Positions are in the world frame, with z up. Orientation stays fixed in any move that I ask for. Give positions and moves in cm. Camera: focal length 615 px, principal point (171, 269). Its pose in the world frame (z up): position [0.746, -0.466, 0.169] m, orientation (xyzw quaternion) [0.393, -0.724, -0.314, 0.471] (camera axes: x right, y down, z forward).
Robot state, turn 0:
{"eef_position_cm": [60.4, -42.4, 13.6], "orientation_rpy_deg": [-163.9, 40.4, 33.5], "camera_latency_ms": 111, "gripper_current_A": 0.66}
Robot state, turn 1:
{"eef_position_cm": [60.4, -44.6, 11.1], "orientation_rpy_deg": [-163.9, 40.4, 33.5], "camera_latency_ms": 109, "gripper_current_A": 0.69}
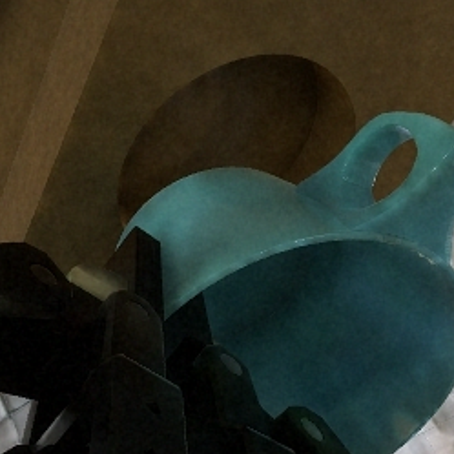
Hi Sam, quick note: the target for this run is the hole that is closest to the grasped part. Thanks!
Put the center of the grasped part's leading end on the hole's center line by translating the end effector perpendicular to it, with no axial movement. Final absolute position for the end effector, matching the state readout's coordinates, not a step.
[61.9, -46.6, 10.5]

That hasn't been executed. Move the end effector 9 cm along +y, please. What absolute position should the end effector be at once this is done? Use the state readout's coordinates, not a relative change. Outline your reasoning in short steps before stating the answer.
Now at [60.4, -44.6, 11.1]
Move by [0.0, 9.0, 0.0]
x: 60.4 + 0.0 = 60.4
y: -44.6 + 9.0 = -35.6
z: 11.1 + 0.0 = 11.1
So: [60.4, -35.6, 11.1]

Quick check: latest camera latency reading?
109 ms

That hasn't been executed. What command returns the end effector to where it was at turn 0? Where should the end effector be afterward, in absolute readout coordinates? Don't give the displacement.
[60.4, -42.4, 13.6]
